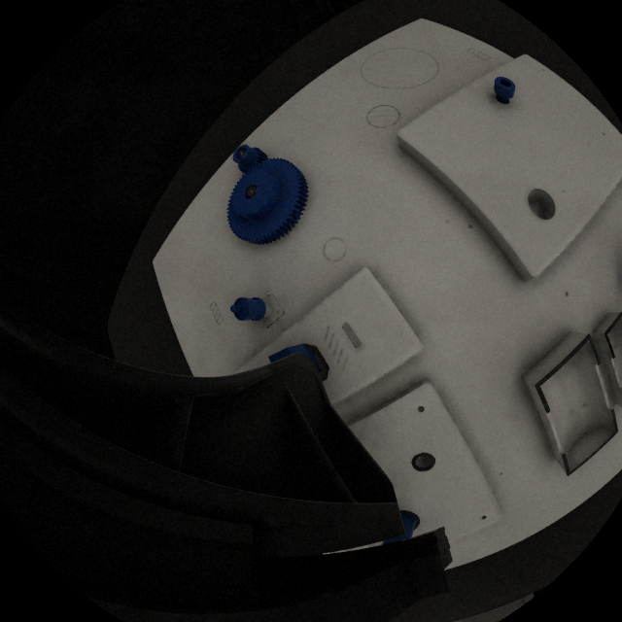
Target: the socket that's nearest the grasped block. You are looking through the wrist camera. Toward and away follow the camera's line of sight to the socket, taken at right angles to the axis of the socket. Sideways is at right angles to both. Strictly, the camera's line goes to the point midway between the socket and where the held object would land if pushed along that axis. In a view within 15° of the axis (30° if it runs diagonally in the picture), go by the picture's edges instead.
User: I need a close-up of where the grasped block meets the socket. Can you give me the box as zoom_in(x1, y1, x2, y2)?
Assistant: zoom_in(250, 310, 350, 410)
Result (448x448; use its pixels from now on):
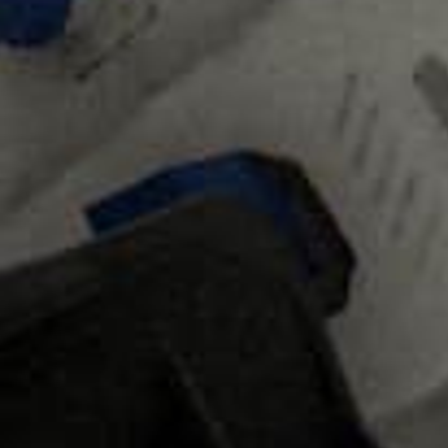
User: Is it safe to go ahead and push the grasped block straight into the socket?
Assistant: Yes. It's lined up and straight, so push it straight in.
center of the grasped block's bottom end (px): (273, 237)
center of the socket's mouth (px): (281, 239)
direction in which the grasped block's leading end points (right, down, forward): [0.42, 0.01, 0.91]
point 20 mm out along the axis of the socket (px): (200, 271)
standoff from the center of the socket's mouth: 1.4 mm
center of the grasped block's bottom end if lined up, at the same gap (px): (276, 241)
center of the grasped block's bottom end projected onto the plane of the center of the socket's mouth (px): (278, 235)
